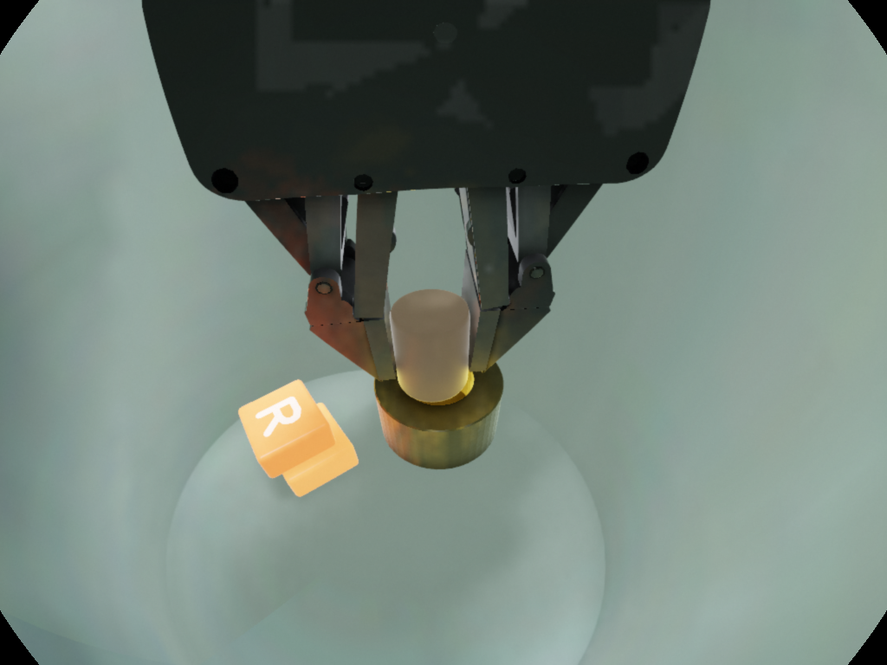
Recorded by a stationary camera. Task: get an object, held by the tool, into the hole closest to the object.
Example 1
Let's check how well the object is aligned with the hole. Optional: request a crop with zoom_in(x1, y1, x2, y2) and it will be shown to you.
zoom_in(380, 270, 530, 420)
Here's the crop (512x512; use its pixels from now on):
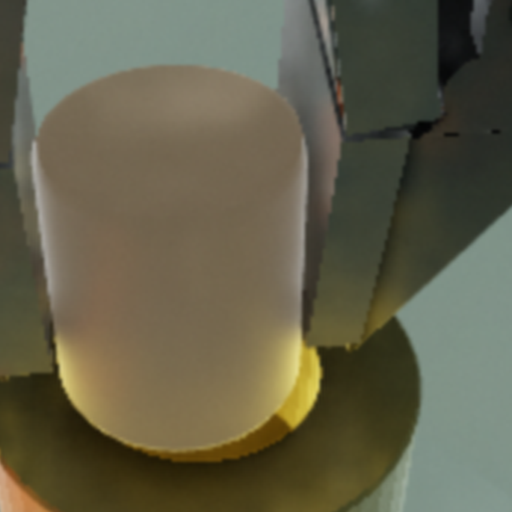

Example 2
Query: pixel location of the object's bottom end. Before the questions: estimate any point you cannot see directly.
(179, 368)

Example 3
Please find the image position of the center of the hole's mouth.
(199, 369)

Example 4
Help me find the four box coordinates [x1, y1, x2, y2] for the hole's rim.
[79, 288, 319, 461]

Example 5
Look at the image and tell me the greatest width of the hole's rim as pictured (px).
241 px

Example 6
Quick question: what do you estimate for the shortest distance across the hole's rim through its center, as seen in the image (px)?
173 px

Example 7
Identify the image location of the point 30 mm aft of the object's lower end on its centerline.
(170, 161)

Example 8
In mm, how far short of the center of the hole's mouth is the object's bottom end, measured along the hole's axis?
1.7 mm

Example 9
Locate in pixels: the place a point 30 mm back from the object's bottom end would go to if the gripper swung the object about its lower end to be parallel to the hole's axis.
(173, 162)

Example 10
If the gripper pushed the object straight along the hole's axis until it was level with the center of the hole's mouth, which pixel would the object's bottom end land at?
(180, 377)

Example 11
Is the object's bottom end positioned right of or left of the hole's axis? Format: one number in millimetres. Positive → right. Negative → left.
-2.3

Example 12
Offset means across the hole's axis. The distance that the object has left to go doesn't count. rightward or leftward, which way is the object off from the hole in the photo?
leftward
